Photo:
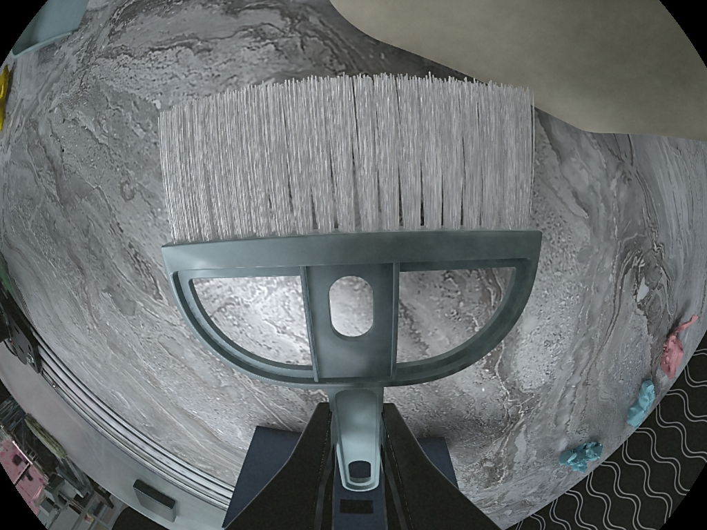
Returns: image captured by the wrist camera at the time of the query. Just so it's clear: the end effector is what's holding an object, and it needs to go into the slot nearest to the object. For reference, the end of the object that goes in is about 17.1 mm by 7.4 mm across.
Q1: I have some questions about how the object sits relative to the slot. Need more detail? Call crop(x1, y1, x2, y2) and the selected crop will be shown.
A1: crop(290, 390, 430, 530)
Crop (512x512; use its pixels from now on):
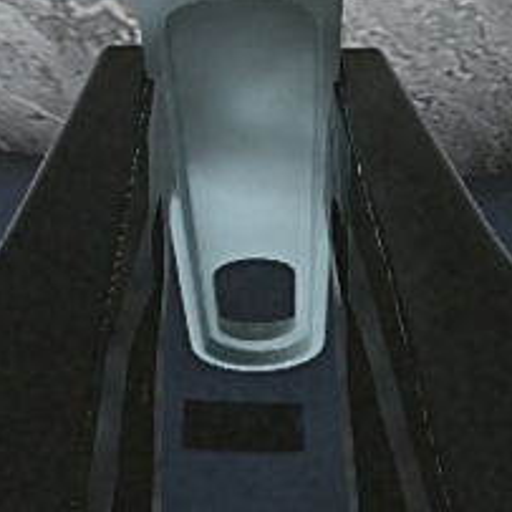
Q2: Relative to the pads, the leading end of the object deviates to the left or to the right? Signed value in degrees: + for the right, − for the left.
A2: 1.1
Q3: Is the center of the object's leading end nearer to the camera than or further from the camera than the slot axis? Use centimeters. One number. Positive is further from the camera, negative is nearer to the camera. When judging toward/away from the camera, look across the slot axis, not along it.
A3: -0.19
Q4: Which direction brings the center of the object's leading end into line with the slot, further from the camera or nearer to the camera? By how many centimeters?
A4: 0.19 cm further
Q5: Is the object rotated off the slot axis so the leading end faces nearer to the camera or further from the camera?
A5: further
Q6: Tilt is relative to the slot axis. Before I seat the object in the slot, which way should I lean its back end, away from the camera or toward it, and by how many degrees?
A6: Away from the camera, by 3.0 degrees.
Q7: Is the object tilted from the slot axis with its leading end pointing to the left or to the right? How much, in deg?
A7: 6.9° right
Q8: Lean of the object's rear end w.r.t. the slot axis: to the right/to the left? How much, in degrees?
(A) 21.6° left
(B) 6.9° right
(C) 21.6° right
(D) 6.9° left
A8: D
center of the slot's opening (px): (243, 426)
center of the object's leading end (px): (260, 349)
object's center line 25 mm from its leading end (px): (252, 265)
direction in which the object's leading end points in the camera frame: [0.05, 0.94, 0.33]
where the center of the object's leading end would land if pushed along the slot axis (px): (239, 435)
